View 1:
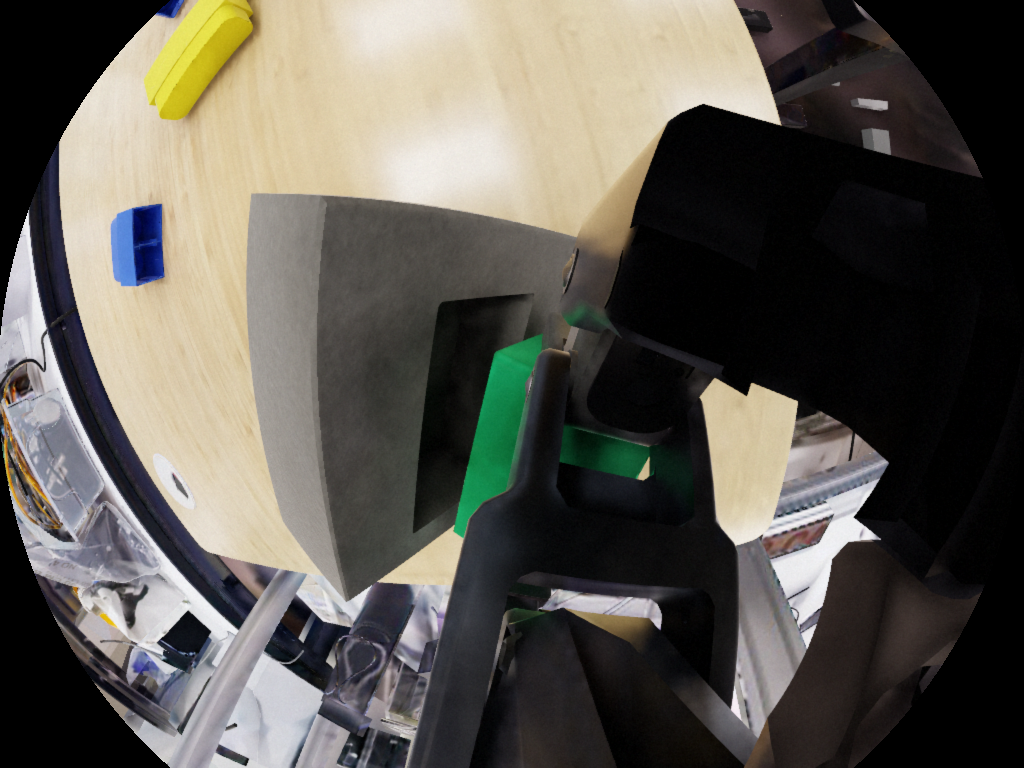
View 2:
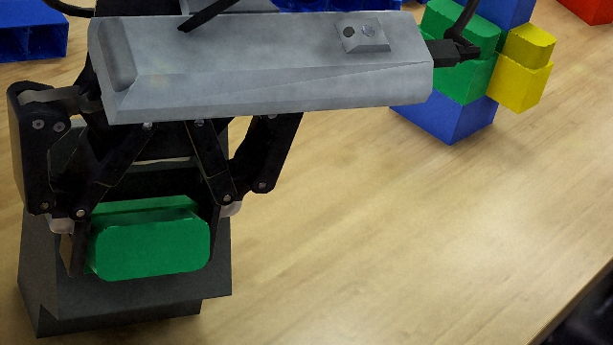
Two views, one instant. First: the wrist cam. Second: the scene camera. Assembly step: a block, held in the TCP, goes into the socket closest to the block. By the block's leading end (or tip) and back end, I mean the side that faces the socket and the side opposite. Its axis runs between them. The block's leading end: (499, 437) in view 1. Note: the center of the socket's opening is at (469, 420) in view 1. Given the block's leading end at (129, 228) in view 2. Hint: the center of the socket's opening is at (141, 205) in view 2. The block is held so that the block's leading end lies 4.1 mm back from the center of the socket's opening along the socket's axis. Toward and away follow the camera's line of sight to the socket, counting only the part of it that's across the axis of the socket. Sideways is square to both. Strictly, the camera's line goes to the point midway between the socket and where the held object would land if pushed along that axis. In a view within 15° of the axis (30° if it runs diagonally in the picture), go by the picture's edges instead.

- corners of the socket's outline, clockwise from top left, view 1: (439, 302), (535, 293), (486, 481), (412, 534)
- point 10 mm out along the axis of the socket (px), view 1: (498, 438)
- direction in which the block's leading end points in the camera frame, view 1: [-0.84, -0.41, 0.36]
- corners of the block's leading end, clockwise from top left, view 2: (69, 205), (185, 194), (185, 250), (71, 263)
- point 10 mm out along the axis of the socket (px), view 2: (147, 208)
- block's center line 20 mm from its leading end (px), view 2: (141, 238)
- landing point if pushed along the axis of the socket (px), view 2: (127, 227)
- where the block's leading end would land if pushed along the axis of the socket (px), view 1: (488, 430)
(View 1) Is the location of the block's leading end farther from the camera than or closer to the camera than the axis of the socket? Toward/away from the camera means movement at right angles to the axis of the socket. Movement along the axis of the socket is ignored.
farther
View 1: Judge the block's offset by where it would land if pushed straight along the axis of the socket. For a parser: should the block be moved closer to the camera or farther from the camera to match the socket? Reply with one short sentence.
It should be moved closer to the camera.
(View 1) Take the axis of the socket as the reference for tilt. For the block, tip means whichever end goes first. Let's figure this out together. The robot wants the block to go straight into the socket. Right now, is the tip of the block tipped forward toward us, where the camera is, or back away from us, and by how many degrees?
Forward toward us, 4 degrees.
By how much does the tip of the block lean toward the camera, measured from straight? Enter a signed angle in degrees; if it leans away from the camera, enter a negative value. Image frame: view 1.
4°
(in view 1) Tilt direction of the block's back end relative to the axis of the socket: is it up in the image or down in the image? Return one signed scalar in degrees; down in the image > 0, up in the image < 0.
-2
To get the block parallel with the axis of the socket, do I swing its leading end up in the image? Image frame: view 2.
no
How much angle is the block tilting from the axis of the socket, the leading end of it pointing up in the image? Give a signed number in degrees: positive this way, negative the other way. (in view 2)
4
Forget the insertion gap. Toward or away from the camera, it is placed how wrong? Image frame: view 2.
Too much toward the camera
